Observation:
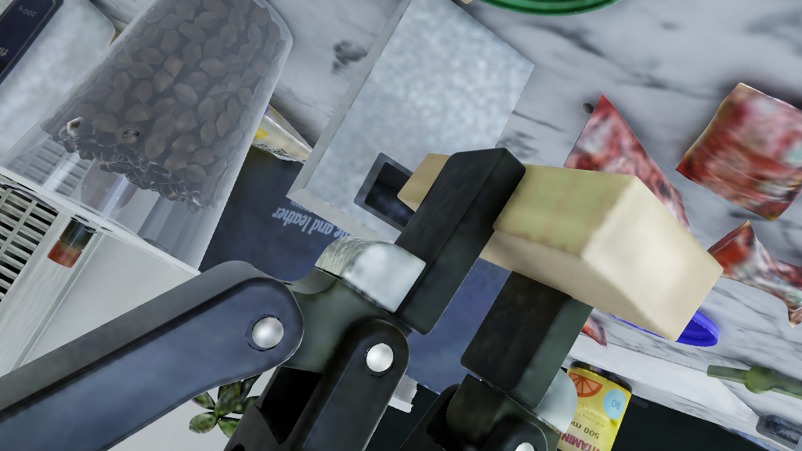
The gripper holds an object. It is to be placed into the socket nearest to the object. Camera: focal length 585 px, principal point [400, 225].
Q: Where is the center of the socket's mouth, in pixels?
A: [407, 202]
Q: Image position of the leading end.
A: [445, 202]
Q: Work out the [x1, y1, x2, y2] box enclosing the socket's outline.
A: [363, 161, 449, 242]
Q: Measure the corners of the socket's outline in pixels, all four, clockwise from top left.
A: [385, 161], [449, 202], [428, 242], [363, 202]
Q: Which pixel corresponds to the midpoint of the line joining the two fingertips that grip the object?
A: [535, 204]
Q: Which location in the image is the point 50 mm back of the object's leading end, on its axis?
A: [555, 233]
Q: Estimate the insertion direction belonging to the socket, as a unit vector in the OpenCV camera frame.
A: [-0.37, 0.04, 0.93]
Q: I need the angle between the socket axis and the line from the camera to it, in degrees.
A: 23 degrees
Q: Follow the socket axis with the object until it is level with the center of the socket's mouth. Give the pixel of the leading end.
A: [399, 210]
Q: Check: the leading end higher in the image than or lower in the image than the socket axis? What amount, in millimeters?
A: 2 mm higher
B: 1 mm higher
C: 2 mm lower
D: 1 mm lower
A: C
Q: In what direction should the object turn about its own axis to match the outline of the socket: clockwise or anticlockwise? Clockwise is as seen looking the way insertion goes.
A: anticlockwise
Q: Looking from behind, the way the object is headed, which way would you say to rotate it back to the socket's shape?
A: Counterclockwise.
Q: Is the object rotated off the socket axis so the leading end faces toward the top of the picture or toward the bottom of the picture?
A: up
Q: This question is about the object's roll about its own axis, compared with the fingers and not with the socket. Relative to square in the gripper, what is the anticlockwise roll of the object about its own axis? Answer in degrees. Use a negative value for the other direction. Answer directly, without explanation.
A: 0
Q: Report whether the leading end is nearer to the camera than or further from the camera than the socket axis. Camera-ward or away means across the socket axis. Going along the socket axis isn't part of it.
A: nearer
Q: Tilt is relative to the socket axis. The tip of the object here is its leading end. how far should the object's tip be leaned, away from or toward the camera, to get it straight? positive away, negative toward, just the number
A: -3°
